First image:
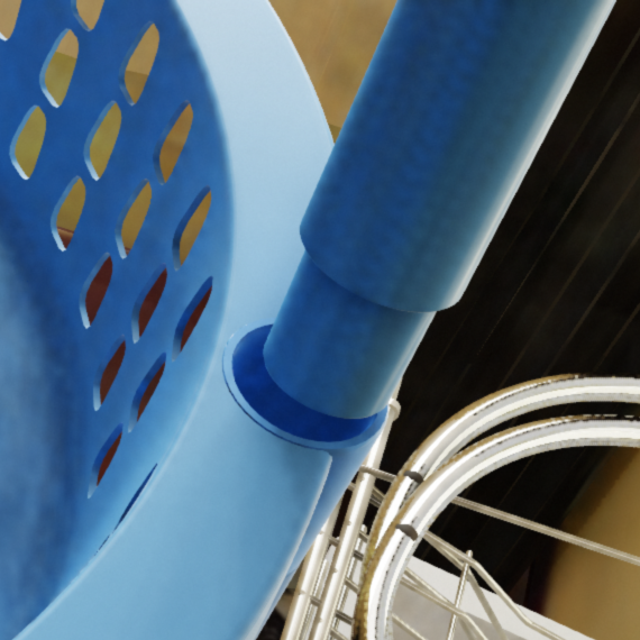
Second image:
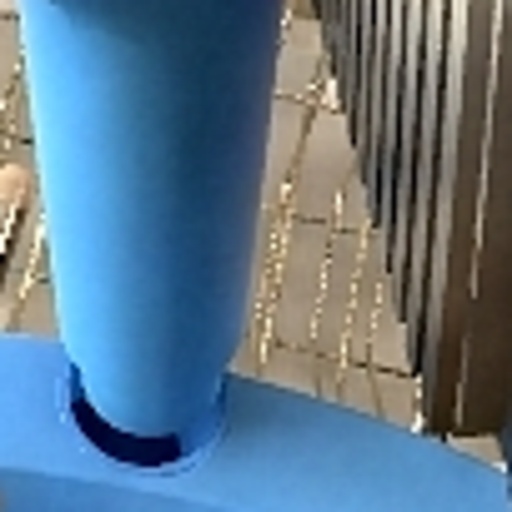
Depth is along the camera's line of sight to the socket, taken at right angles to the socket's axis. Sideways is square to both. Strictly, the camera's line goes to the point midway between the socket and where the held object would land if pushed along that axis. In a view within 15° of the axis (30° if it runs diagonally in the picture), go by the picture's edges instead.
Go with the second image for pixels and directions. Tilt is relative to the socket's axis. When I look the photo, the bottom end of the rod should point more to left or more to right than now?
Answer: left

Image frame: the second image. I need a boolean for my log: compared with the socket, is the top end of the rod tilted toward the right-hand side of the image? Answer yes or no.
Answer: no

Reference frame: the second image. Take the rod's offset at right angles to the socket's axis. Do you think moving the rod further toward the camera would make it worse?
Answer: No

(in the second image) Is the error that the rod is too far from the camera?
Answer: Yes

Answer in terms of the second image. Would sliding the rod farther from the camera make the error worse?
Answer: Yes
